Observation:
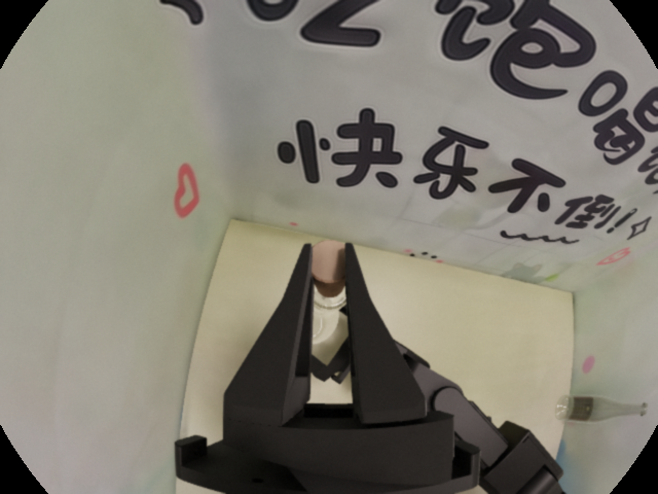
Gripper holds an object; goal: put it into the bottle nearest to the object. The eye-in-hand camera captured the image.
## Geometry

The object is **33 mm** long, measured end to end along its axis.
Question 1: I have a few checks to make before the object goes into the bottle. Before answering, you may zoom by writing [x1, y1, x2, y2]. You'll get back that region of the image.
[270, 220, 380, 330]
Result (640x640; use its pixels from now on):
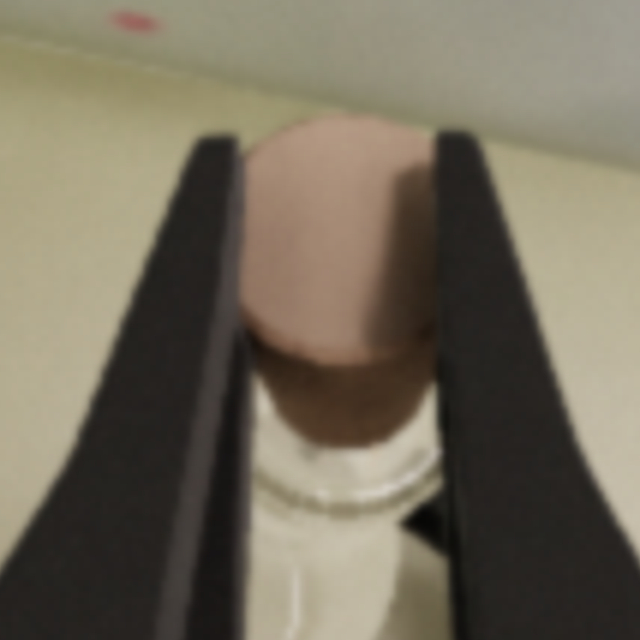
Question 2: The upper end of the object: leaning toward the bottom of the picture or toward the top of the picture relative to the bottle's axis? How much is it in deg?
8 degrees up
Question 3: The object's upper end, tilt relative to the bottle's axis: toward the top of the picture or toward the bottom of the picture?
up
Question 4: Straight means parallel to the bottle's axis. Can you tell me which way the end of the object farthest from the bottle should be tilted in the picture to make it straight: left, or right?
Right
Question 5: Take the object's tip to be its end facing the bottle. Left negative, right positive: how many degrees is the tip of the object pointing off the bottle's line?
8°
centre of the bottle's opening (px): (345, 383)
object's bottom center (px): (347, 374)
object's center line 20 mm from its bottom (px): (346, 295)
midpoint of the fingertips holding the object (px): (339, 166)
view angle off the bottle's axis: 14 degrees
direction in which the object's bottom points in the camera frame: [0.01, 0.49, 0.87]
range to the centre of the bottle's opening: 15.5 cm
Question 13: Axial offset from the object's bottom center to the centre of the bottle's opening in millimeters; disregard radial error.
Can't tell exactly from nearly end-on: probably 0 to 8 mm. A side view would help.
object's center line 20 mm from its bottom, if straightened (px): (377, 327)
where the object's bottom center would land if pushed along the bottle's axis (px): (343, 380)
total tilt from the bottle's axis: 11 degrees
